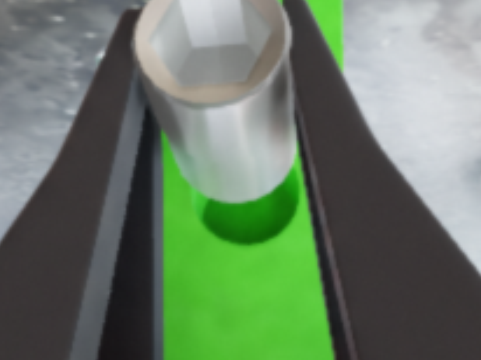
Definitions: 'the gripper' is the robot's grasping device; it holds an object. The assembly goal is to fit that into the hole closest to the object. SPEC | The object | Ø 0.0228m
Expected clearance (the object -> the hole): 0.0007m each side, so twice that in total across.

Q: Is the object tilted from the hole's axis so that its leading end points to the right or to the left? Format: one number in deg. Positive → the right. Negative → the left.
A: 0.9
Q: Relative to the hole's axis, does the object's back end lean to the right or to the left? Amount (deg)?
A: Left, 0.9 degrees
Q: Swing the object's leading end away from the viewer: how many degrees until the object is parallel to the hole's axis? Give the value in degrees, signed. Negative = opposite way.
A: -0.3
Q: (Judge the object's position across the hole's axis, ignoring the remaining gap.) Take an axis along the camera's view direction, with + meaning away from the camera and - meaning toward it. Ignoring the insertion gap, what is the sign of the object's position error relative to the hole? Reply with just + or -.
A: -
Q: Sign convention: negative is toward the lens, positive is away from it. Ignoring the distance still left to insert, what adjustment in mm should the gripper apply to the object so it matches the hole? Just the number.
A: 7.1
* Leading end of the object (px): [234, 142]
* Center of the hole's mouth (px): [244, 188]
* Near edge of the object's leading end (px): [246, 203]
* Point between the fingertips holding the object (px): [216, 20]
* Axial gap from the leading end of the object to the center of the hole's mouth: 40.4 mm
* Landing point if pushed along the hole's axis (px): [249, 220]
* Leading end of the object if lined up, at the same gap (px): [229, 106]
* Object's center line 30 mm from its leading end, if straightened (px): [218, 59]
